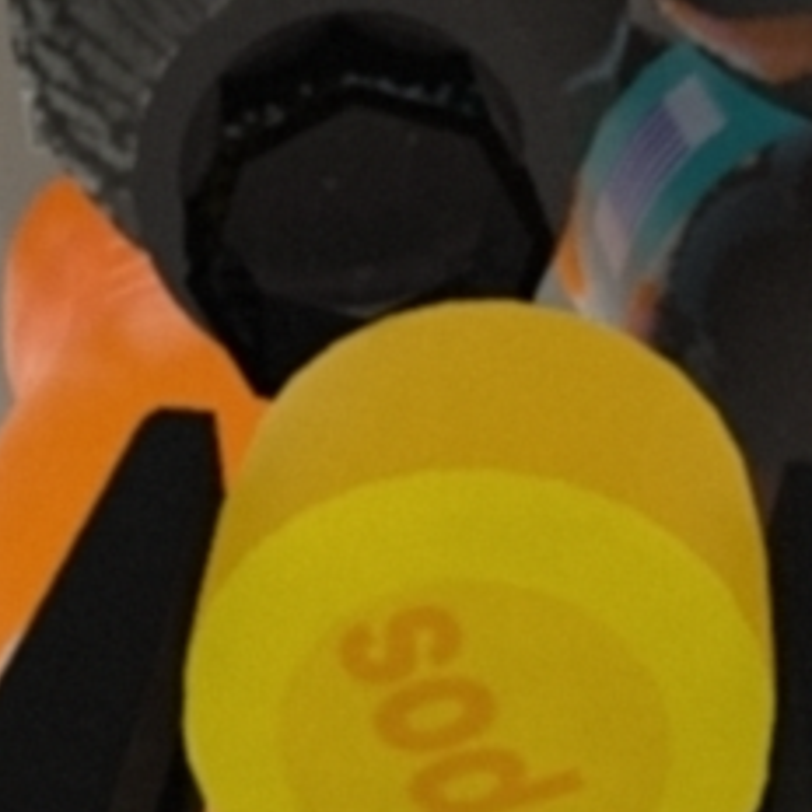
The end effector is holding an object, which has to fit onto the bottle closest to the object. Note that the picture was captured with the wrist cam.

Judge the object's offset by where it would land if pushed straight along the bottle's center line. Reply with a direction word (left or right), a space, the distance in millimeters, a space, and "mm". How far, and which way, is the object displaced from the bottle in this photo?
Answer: right 3.4 mm

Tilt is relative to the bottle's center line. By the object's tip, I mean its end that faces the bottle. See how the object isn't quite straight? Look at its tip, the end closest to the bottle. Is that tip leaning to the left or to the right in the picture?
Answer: Right

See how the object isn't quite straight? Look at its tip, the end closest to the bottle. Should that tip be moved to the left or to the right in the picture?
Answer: Left

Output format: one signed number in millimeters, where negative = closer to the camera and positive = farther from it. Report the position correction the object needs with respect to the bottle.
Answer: -5.6

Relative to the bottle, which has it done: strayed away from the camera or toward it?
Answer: away
